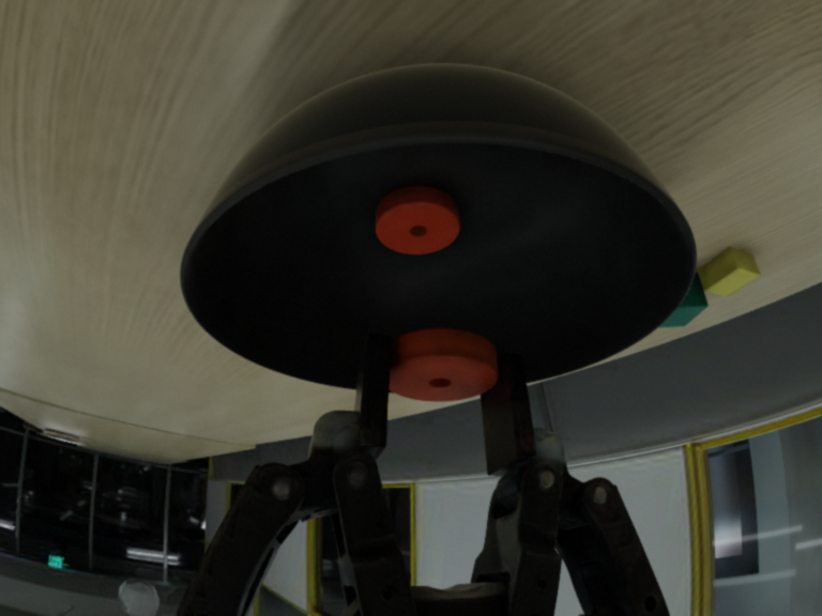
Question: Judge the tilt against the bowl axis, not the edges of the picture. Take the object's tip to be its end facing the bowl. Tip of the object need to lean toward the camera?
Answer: Yes
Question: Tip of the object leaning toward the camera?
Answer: No
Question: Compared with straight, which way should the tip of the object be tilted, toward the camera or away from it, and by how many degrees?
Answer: Toward the camera, 7°
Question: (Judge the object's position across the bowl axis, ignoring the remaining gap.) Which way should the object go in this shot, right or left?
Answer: It should go right.
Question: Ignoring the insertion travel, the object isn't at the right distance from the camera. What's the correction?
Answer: Move it farther from the camera.
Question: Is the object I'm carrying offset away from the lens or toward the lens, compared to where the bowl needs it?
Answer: It's offset toward the lens.
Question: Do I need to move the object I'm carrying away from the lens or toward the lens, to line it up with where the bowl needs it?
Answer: I need to move it away from the lens.
